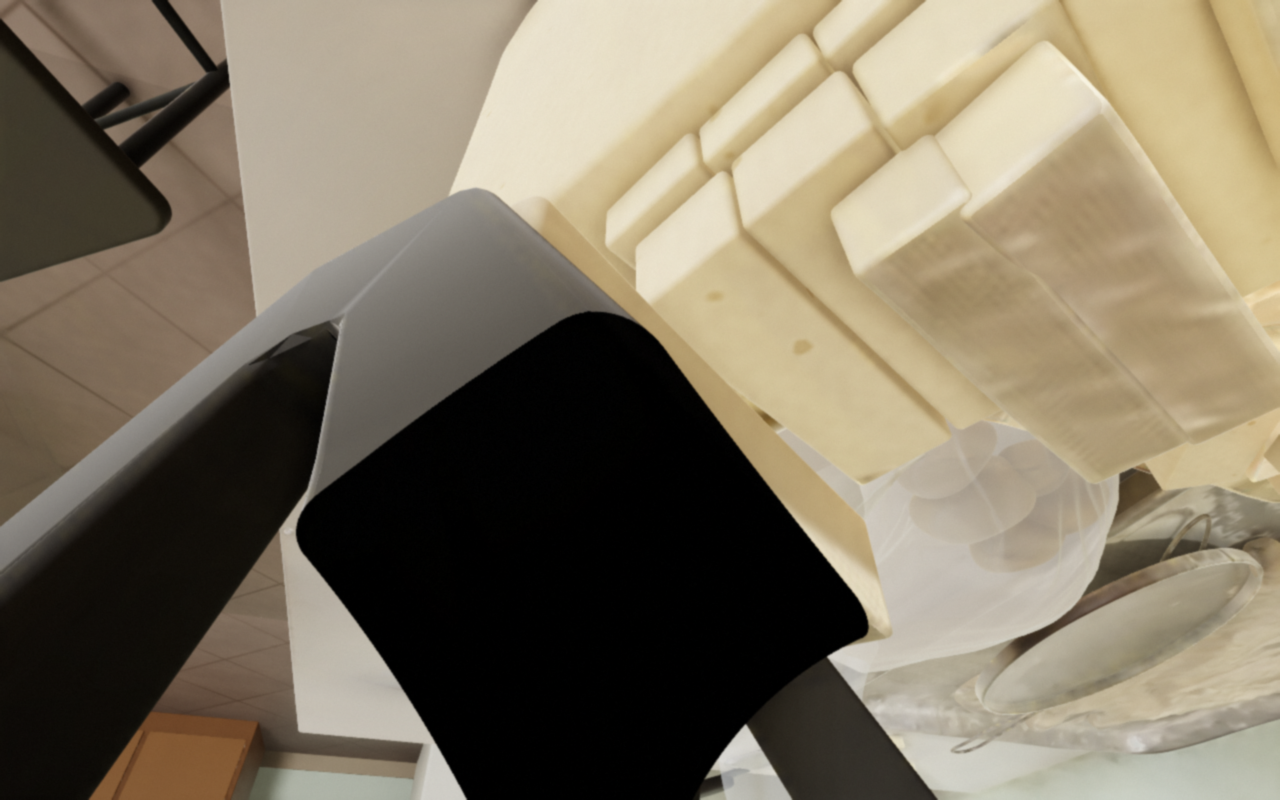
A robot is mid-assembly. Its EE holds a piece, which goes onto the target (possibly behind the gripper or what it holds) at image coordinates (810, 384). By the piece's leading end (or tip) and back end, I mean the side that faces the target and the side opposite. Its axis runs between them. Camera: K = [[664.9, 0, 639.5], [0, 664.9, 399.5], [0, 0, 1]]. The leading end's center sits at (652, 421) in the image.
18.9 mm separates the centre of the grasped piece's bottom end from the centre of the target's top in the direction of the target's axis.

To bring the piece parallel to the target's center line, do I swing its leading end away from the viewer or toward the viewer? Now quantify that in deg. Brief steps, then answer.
If it were straight, the piece would be seen about 49° from end-on
It's seen about 48° from end-on
Its back end leans 49 - 48 = 1° toward the viewer, so its leading end points away from the viewer
So: 1° toward
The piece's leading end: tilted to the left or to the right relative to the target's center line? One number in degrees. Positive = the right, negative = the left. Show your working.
Leading end at (652, 421)
10 mm back along its center line: (652, 514)
If it were straight, that would be at (654, 514)
The difference has a component of 2.5 px to the left
At about 12.3 px/mm, that's 2.5 / 12.3 = 0.2 mm
Its back end leans asin(0.2 / 10) = 1° that way, so its leading end points to the right
So: 1
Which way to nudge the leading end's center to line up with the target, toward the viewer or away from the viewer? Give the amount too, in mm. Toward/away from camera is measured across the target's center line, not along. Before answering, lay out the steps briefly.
Leading end at (652, 421), target at (810, 384)
Gap along the axis ≈ 18.9 mm
Pushed straight on, it lands at (649, 291)
Its miss has a component of 116.8 px toward the viewer
Scale that way ≈ 6.24 px/mm
Offset = 116.8 / 6.24 = 18.7 mm
So: 18.7 mm away
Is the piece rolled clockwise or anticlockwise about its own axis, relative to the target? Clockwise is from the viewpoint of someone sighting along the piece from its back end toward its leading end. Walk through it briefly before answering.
Across its leading end, its midline runs from (584, 456) to (730, 380)
Matched to the target, that would run from (591, 461) to (724, 374)
So it's rolled about 7° clockwise
So: Clockwise
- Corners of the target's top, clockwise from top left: (630, 315), (738, 229), (958, 440), (859, 488)
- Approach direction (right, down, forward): [0.00, -0.73, 0.68]
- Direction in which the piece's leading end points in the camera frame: [0.02, -0.72, 0.69]
